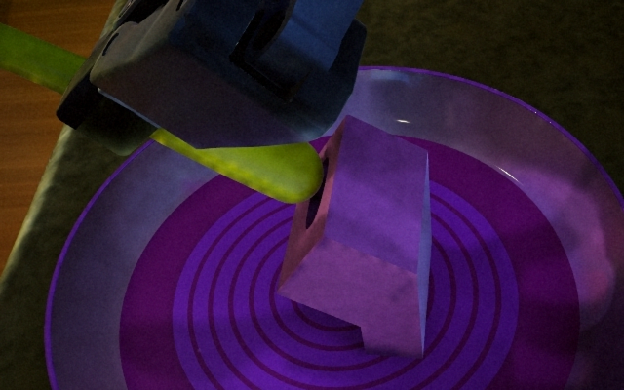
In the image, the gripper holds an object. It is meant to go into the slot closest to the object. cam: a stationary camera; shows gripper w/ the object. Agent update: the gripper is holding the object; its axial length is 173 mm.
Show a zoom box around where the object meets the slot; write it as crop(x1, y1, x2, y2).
crop(230, 100, 400, 270)
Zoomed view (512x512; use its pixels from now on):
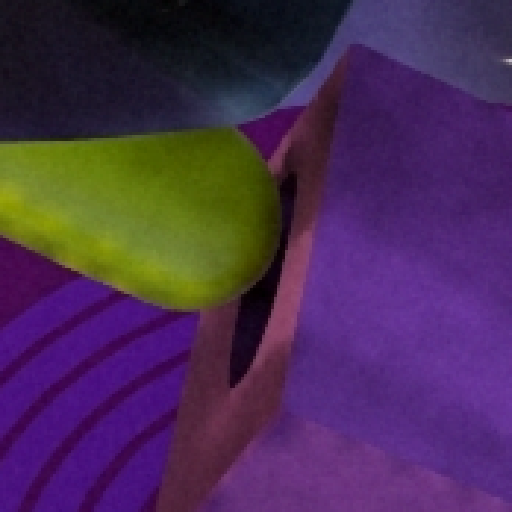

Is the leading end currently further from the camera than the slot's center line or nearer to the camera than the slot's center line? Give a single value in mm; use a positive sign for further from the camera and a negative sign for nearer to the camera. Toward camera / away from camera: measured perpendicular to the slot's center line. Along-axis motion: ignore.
-1

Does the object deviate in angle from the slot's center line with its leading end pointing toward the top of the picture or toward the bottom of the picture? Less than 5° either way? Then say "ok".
ok

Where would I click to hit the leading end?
[276, 246]

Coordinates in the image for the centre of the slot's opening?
[263, 277]

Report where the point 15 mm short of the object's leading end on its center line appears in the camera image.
[133, 184]

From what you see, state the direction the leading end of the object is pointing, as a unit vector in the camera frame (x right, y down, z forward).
[0.90, 0.38, 0.19]

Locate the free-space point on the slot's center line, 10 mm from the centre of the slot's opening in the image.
[168, 237]

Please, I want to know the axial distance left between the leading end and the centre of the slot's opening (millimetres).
0 mm

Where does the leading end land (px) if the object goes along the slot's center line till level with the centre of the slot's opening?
[278, 246]

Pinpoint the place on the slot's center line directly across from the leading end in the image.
[261, 276]

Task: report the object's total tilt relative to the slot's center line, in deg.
1.3°
